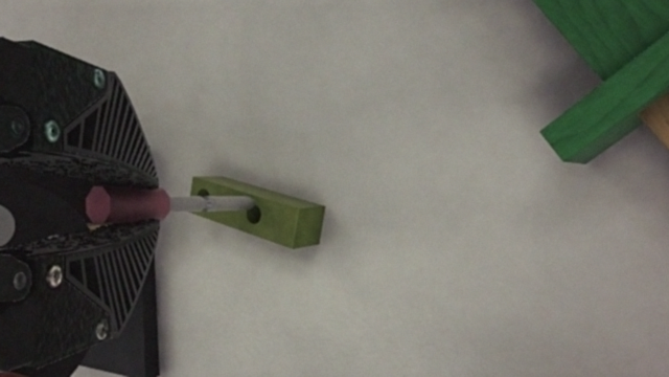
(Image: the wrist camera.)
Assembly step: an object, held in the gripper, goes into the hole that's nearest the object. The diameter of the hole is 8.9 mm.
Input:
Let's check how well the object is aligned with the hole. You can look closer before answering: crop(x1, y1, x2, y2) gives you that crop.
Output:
crop(180, 140, 290, 250)
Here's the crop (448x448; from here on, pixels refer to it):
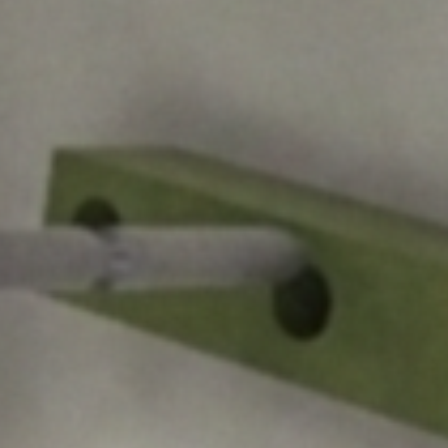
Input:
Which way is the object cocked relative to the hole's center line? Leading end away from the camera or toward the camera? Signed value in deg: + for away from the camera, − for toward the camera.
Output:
4
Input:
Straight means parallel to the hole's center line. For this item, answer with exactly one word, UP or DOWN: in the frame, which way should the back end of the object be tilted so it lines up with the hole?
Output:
DOWN
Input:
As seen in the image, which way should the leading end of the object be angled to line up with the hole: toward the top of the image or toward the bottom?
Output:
top
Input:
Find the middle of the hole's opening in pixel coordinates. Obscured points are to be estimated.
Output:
x=301, y=301
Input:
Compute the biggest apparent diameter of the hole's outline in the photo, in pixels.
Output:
81
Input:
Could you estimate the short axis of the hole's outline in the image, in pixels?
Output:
60
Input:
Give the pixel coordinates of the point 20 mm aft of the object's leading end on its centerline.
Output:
x=177, y=257
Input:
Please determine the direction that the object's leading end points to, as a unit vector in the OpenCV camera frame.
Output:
[0.49, 0.01, 0.87]
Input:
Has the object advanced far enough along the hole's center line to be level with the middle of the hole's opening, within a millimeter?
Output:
Yes
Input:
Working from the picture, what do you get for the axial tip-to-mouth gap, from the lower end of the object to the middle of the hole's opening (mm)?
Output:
0
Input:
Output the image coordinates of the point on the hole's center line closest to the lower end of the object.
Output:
x=299, y=301
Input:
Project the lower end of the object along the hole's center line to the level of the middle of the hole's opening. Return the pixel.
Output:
x=301, y=255
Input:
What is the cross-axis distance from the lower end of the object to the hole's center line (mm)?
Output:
5
